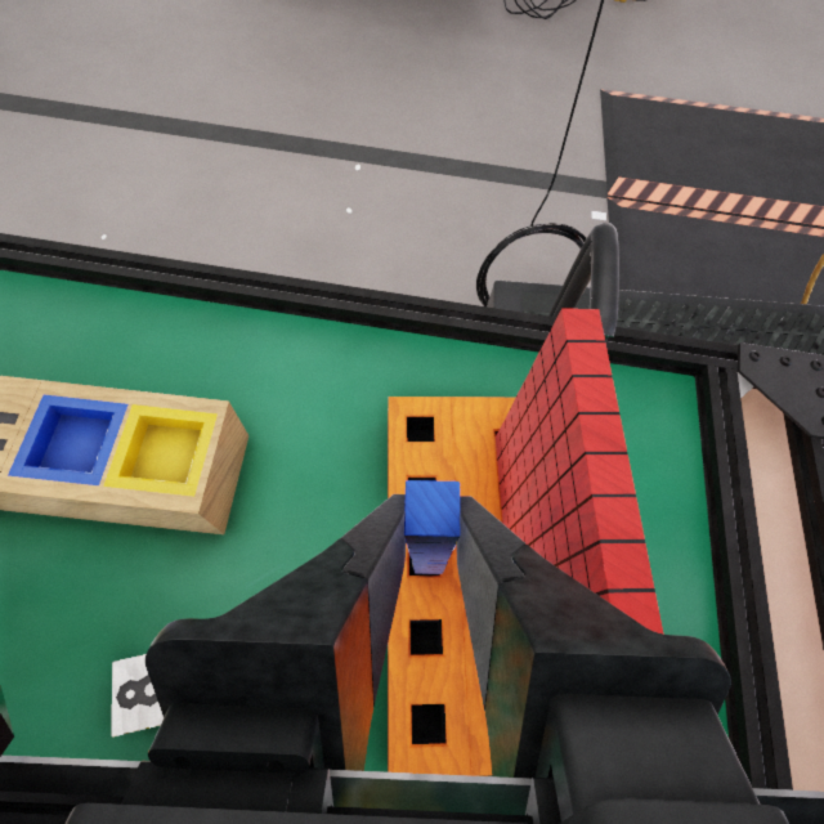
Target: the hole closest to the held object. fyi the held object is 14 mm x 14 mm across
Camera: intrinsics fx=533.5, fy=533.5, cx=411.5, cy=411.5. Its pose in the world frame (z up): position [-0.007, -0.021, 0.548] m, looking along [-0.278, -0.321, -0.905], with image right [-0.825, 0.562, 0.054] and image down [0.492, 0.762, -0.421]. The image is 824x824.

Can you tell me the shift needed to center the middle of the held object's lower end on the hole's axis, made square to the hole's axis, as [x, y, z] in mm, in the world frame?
[1.5, -1.4, 0.0]
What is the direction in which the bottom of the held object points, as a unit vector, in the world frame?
[-0.11, -0.02, -0.99]
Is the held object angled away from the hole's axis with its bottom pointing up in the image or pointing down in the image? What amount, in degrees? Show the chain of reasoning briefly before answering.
Bottom at (428, 559)
50 mm back along its center line: (429, 547)
If it were straight, that would be at (438, 538)
The difference has a component of 9.4 px down in the image
At about 2.45 px/mm, that's 9.4 / 2.45 = 3.8 mm
Its upper end leans asin(3.8 / 50) = 4° that way, so its bottom points up in the image
So: Up, 4 degrees
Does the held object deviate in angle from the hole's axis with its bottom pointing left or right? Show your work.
Bottom at (428, 559)
50 mm back along its center line: (429, 547)
If it were straight, that would be at (438, 538)
The difference has a component of 9.3 px left
At about 2.41 px/mm, that's 9.3 / 2.41 = 3.9 mm
Its upper end leans asin(3.9 / 50) = 4° that way, so its bottom points right
So: Right
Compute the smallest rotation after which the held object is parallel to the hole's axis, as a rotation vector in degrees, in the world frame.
[1, -6, 0]
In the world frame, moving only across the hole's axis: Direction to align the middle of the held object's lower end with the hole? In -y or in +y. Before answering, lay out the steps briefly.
Move right ≈ -2.1 mm, along [-0.83, 0.56, 0.00]
Move down in the image ≈ -0.3 mm, along [0.56, 0.83, 0.00]
y: -2.1 × 0.56 + -0.3 × 0.83 = -1.4 mm
So: -y
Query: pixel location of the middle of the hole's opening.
(424, 559)
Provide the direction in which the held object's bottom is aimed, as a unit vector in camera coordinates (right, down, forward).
[0.02, 0.35, 0.94]
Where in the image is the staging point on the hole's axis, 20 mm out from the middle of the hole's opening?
(427, 552)
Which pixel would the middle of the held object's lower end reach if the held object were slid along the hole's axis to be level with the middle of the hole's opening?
(428, 560)
